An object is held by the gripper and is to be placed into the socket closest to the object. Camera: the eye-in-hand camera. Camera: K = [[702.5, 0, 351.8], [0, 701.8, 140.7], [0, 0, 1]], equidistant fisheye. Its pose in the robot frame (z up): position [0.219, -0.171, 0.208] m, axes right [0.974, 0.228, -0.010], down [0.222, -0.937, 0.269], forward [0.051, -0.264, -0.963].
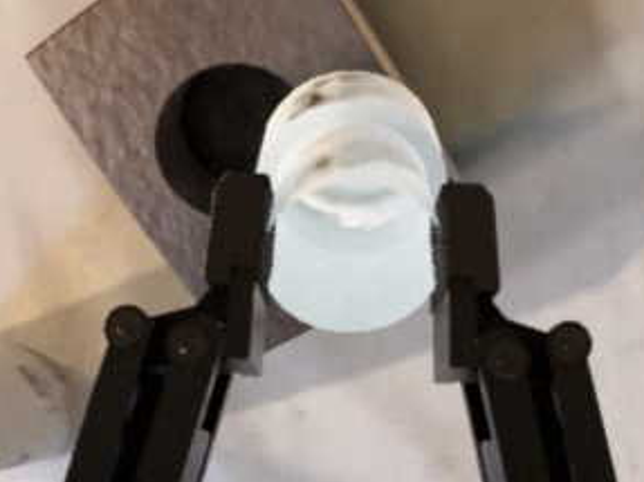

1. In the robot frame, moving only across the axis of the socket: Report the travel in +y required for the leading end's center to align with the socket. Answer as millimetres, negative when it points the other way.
-8.3

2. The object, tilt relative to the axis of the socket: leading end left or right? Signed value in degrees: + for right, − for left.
-3.5

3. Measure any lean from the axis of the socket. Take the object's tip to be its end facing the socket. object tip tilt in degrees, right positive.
-3.5

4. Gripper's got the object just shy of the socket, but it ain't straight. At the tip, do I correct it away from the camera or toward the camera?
Away

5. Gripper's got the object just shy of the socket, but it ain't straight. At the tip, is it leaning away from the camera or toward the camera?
Toward

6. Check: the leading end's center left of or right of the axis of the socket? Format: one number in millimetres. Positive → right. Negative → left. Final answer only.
+25.5

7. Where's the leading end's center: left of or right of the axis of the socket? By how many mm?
Right, 25.5 mm

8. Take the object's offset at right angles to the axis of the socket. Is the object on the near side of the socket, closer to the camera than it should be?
Yes

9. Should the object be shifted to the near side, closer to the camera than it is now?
No

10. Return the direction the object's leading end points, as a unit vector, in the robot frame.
[-0.04, 0.14, -0.99]

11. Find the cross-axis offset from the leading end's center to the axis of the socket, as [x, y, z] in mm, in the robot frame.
[-26.6, -8.3, 0.0]

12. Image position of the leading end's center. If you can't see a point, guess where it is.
[349, 148]

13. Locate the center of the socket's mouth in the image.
[233, 144]

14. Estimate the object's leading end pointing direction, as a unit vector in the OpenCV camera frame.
[0.00, -0.41, 0.91]

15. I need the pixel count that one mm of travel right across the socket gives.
4.2

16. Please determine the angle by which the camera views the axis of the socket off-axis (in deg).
18.8°

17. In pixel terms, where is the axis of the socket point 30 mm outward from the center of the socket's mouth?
[207, 185]

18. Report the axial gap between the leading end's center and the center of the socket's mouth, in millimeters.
10.5 mm

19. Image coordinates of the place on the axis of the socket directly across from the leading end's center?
[225, 157]

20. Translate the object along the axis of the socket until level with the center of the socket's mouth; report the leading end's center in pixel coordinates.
[350, 136]
